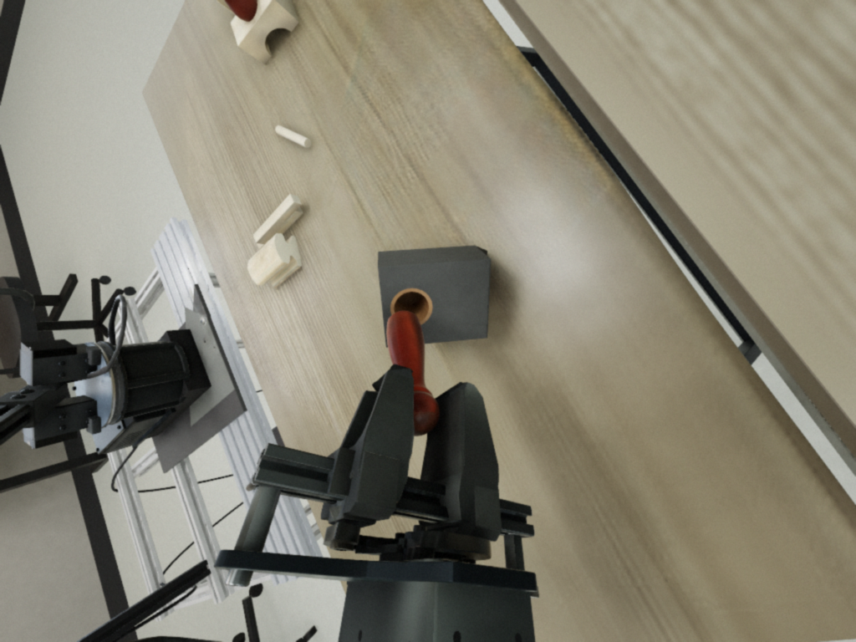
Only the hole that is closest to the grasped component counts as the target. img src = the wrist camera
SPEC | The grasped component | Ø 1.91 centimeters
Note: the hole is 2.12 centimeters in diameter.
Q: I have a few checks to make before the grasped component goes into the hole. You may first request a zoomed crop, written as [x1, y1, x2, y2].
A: [330, 240, 520, 430]
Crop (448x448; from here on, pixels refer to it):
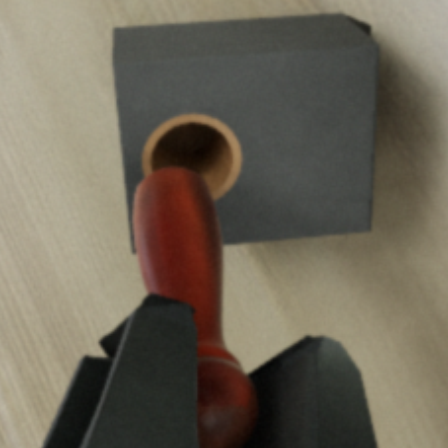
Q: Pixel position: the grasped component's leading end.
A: [172, 197]
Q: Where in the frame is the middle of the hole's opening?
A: [192, 161]
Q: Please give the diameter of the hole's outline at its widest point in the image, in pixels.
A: 82 px
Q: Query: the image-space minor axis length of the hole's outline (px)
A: 75 px
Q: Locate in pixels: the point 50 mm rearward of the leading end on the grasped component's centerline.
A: [194, 350]
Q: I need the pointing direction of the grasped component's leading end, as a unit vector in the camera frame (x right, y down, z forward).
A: [-0.14, -0.55, 0.82]
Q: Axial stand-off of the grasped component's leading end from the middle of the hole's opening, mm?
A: 19.4 mm
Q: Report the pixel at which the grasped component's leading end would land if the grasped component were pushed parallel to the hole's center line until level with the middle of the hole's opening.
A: [167, 165]
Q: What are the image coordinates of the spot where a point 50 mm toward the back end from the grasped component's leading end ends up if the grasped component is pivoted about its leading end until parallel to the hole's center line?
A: [189, 317]
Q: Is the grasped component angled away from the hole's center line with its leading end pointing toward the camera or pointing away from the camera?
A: Toward
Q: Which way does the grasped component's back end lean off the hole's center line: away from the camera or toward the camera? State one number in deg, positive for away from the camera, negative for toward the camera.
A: 9
